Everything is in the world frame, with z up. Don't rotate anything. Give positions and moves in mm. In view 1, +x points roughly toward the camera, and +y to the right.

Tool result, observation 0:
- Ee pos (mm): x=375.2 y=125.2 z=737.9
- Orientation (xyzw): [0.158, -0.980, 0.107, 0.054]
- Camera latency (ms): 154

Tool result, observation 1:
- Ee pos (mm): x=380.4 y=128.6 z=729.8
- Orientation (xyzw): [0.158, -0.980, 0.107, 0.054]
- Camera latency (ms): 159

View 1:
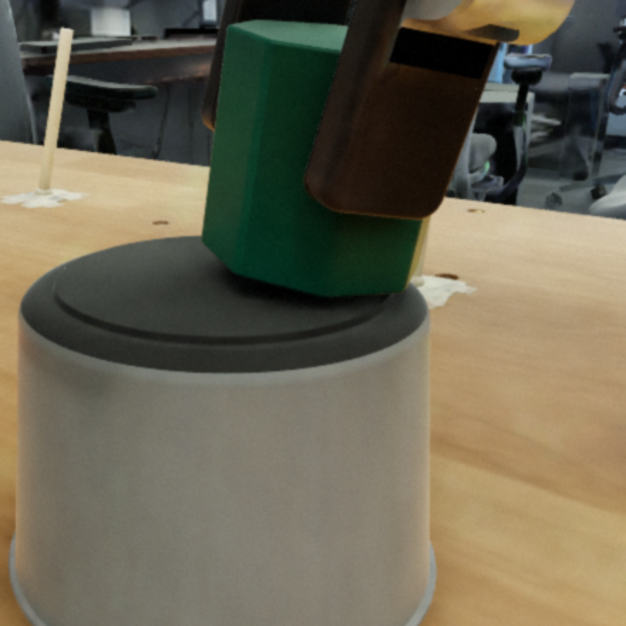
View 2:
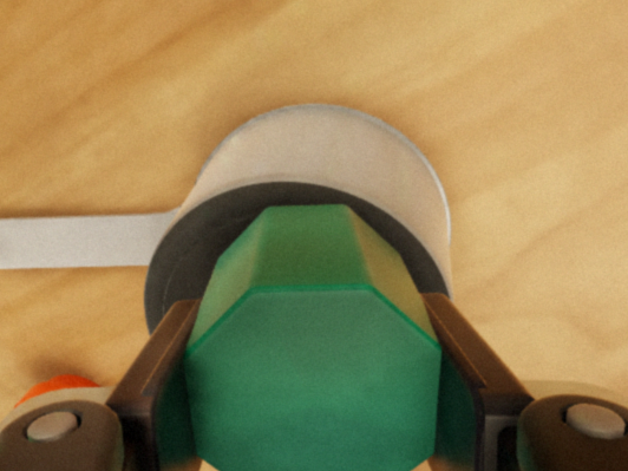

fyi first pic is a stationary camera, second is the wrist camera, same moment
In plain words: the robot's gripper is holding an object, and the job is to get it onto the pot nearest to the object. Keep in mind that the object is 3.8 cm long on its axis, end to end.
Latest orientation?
[0.158, -0.980, 0.107, 0.054]

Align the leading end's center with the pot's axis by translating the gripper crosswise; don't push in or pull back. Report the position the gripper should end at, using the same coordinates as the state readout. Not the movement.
x=380.0 y=112.5 z=729.8
